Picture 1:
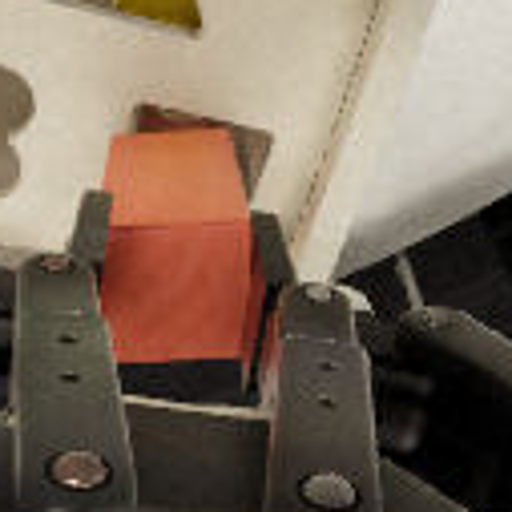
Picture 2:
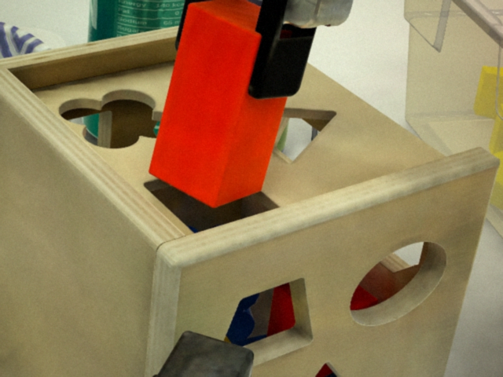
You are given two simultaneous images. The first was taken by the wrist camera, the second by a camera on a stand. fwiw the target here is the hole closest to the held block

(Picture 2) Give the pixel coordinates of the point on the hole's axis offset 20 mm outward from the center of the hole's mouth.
[217, 145]

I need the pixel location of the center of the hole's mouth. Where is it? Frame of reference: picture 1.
[187, 178]

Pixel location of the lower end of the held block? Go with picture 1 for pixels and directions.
[173, 187]

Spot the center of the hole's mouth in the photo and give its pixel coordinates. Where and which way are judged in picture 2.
[212, 196]

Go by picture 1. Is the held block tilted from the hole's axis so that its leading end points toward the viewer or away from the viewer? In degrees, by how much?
Away, 11°

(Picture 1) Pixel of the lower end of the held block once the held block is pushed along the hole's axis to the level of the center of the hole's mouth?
[173, 178]

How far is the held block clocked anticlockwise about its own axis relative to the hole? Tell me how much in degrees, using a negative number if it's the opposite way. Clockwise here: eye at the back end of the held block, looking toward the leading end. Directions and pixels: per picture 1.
18

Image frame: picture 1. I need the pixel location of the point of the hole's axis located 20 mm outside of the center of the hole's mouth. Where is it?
[188, 222]

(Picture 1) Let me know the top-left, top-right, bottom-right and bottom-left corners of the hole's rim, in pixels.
[135, 101], [275, 133], [235, 248], [104, 220]

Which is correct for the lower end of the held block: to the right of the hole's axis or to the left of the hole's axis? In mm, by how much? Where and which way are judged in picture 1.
Left, 4 mm

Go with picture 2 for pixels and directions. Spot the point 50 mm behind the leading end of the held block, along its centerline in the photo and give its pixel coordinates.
[241, 44]

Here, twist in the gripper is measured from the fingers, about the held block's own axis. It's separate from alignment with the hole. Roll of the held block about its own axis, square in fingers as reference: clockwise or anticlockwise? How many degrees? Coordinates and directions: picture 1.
Anticlockwise, 11°

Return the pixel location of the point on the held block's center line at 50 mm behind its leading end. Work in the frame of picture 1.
[177, 273]

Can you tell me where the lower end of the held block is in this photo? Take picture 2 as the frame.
[205, 182]

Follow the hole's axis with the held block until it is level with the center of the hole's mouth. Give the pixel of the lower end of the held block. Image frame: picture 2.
[204, 192]

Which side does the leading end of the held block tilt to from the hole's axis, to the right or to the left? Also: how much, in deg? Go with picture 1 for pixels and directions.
Left, 1°

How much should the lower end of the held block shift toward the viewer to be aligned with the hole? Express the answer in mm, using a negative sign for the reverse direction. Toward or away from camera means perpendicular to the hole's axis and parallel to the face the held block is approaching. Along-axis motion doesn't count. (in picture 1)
0

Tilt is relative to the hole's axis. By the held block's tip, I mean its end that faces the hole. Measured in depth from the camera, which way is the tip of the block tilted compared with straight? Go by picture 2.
Toward the camera

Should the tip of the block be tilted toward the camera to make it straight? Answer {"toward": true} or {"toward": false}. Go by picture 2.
{"toward": false}

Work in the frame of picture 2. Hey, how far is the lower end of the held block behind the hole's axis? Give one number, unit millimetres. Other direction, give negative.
2
